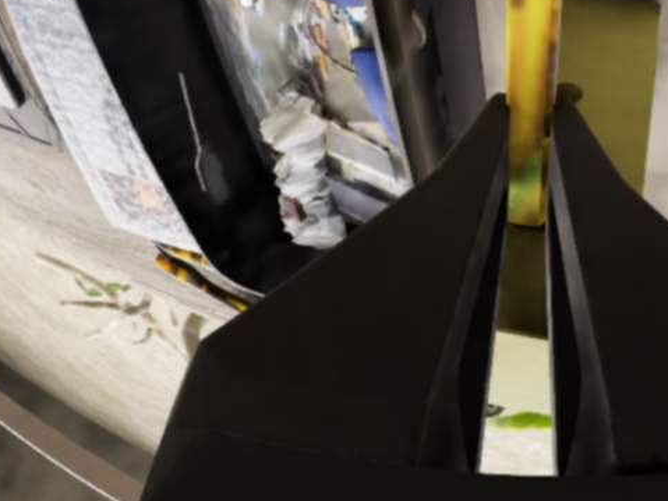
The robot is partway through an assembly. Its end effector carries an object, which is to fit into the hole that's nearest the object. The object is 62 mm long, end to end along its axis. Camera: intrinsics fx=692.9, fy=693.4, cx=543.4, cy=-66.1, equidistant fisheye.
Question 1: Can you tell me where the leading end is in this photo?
[526, 215]

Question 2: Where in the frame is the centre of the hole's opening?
[534, 215]

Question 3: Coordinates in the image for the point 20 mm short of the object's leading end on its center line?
[529, 143]

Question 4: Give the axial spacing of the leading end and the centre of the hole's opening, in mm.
2.0

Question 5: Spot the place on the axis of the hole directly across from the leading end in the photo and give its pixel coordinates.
[535, 208]

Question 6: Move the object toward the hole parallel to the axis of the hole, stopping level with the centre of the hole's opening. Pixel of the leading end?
[526, 221]

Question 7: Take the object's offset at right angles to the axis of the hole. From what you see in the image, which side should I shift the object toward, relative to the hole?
The right

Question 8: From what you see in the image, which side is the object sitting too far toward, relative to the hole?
The left

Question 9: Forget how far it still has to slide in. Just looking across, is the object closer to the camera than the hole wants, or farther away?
closer

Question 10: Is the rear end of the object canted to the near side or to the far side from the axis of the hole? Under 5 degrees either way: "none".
none
